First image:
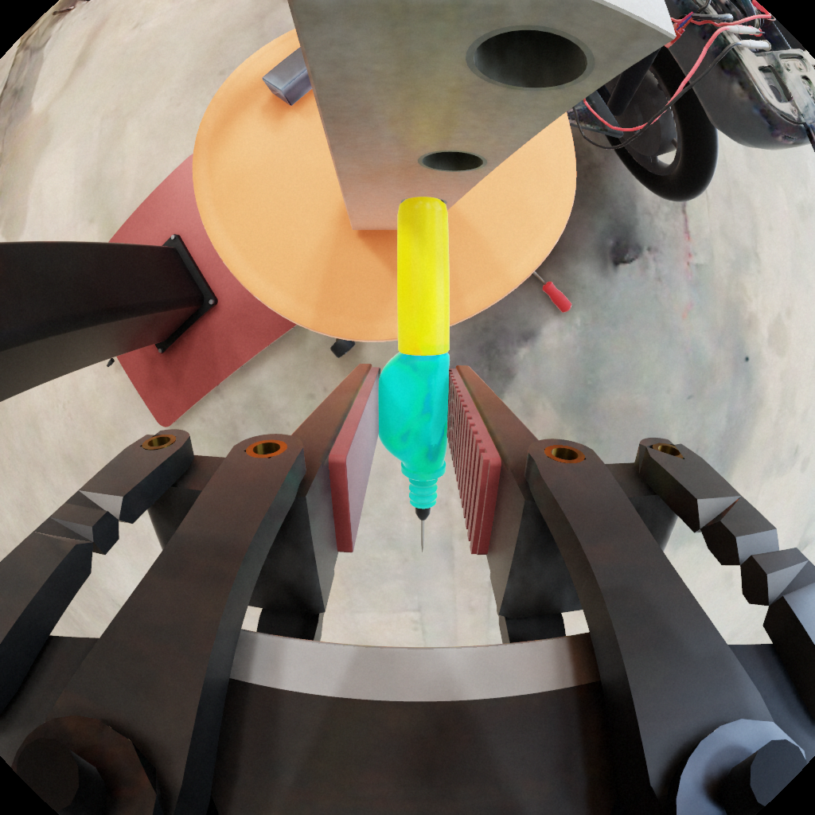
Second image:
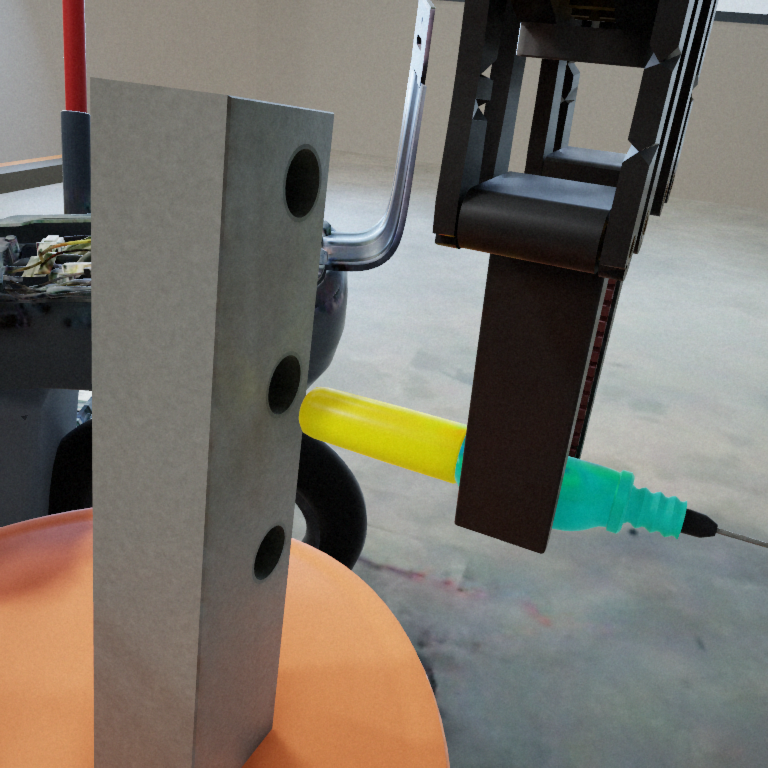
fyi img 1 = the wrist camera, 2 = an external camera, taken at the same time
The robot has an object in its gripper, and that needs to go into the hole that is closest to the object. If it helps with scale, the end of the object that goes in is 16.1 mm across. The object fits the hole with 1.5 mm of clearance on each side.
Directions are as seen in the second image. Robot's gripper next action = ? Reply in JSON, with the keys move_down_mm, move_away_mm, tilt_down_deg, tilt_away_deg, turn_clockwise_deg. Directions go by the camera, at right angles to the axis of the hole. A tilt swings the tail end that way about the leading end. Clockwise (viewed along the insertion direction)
{"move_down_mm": -5.0, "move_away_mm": 7.8, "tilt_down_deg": 0, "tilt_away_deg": -1, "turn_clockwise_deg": 0}
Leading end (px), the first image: [422, 198]
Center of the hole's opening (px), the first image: [452, 161]
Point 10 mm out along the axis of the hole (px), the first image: [452, 190]
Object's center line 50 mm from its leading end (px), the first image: [423, 353]
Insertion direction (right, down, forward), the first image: [0.01, -0.95, -0.32]
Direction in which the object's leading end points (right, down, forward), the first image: [-0.01, -0.94, -0.33]
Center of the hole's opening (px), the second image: [284, 384]
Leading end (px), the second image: [306, 408]
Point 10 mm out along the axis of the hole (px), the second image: [312, 392]
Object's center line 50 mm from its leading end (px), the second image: [466, 456]
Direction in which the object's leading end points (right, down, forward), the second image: [-0.91, -0.25, 0.32]
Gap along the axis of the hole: 13.0 mm
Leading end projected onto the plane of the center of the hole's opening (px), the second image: [268, 397]
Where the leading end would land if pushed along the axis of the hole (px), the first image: [422, 161]
